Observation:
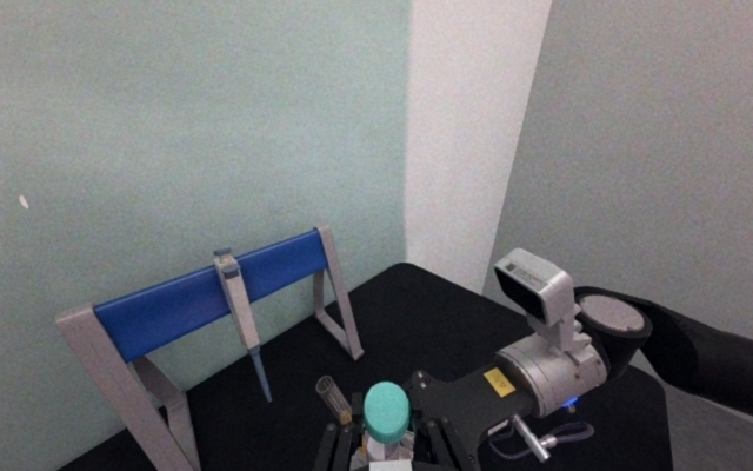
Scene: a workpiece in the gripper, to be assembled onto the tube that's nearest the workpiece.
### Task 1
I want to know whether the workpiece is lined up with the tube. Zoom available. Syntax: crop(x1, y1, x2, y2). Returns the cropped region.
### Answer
crop(300, 351, 420, 471)
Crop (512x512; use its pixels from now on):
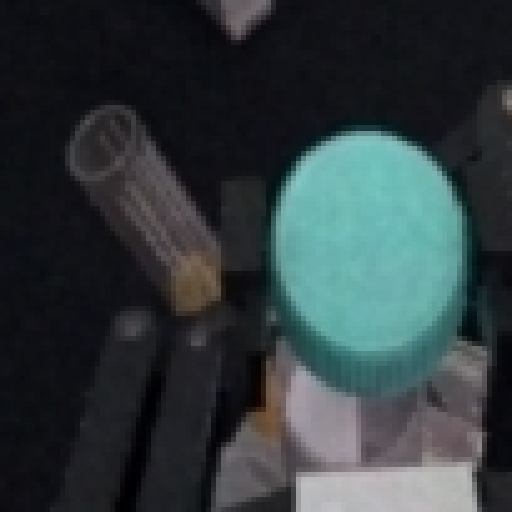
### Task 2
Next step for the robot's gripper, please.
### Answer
Swing the workpiece's upper end 6° farther from the camera, pivoting on its lower end. Shift the workpiece 3.4 mm left and 2.5 mm closer to the camera. Then slide it straight on.
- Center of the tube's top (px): (349, 370)
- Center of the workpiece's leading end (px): (367, 269)
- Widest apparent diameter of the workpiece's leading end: 238 px
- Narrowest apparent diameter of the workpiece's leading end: 197 px
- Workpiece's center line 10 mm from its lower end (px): (367, 243)
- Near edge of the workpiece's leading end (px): (369, 398)
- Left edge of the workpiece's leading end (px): (269, 268)
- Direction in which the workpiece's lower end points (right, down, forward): [0.01, 0.85, 0.53]
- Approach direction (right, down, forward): [0.02, 0.89, 0.45]
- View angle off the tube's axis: 22°
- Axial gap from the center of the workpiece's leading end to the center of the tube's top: 29.2 mm
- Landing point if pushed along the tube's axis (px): (367, 353)
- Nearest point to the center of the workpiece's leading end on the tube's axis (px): (347, 286)
